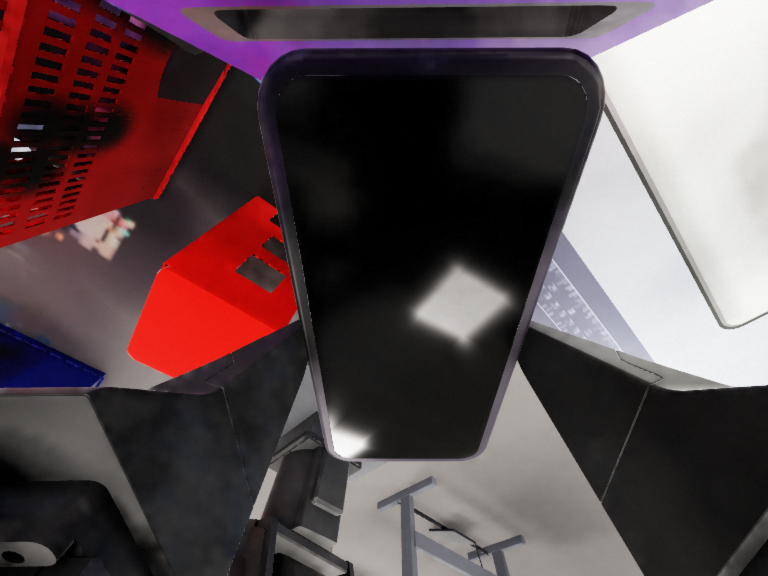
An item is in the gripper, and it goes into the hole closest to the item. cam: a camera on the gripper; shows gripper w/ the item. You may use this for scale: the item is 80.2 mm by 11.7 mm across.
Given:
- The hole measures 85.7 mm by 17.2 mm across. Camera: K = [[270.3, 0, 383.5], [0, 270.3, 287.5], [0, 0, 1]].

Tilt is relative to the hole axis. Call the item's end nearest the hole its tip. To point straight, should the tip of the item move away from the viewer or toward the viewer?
away
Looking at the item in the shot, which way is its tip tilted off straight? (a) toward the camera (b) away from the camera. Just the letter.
a
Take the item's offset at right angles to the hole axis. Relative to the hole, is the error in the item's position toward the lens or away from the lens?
Toward the lens
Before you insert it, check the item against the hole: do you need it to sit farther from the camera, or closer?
Farther
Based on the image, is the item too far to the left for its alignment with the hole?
No
